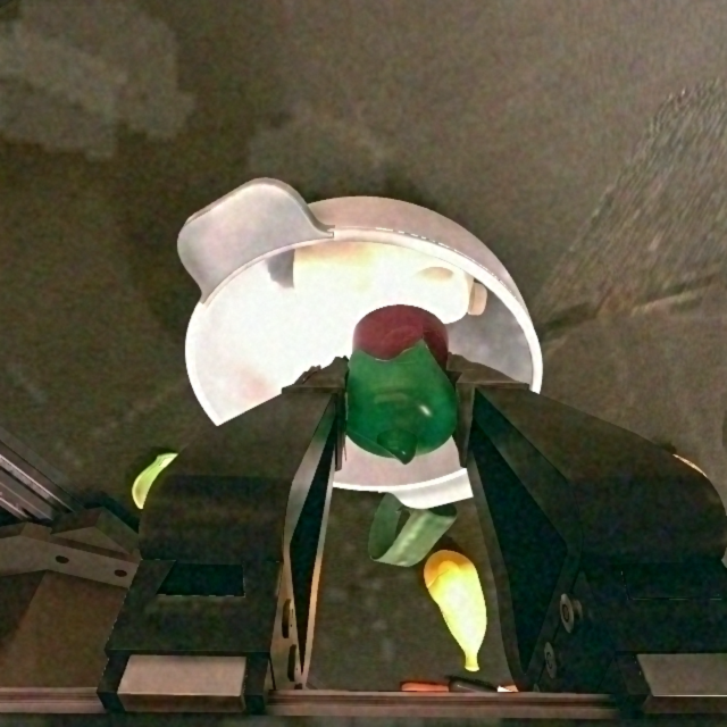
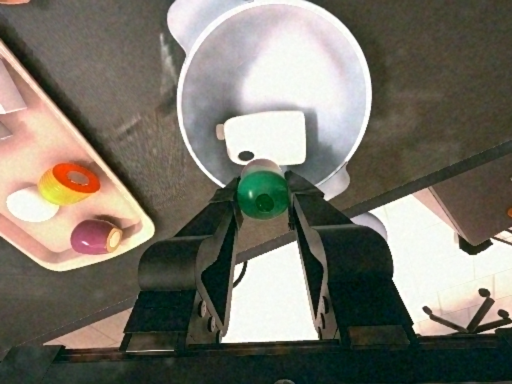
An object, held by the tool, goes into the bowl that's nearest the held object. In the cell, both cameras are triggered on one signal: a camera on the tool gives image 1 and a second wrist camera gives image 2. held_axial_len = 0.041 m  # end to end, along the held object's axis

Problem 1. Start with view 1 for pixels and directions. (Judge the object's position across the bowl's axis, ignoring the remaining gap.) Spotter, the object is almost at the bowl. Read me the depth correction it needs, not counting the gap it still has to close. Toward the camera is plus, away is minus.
-34.2 mm
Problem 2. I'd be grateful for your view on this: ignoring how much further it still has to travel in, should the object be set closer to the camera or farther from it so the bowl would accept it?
farther
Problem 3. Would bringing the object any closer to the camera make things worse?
Yes
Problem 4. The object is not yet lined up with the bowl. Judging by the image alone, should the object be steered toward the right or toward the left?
Toward the left
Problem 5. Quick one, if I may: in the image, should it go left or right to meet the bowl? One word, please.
left
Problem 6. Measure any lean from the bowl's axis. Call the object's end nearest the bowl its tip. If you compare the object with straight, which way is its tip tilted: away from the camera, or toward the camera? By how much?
Toward the camera, 5 degrees
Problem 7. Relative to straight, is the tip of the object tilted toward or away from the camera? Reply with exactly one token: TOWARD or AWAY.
TOWARD
